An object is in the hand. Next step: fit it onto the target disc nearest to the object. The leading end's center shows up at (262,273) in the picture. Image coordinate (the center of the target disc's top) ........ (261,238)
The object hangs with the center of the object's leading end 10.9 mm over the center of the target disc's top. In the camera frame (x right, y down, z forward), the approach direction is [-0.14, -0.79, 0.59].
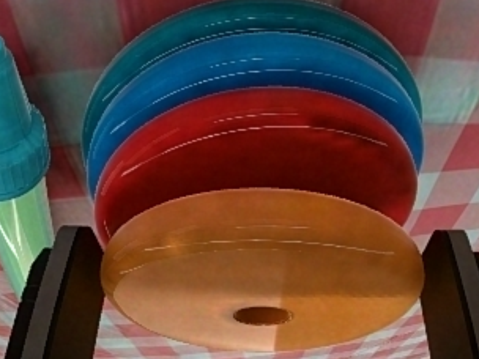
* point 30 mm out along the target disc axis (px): (276,335)
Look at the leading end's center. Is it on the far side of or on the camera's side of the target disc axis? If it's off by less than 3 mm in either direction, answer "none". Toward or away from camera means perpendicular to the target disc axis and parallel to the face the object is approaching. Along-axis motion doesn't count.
none
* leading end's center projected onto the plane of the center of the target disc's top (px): (257,240)
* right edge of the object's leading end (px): (408,267)
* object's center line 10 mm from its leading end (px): (262,306)
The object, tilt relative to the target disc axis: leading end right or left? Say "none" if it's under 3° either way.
right
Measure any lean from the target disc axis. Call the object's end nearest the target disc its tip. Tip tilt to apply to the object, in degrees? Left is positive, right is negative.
+8°
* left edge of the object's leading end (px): (121,273)
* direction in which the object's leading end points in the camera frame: [-0.01, -0.81, 0.59]
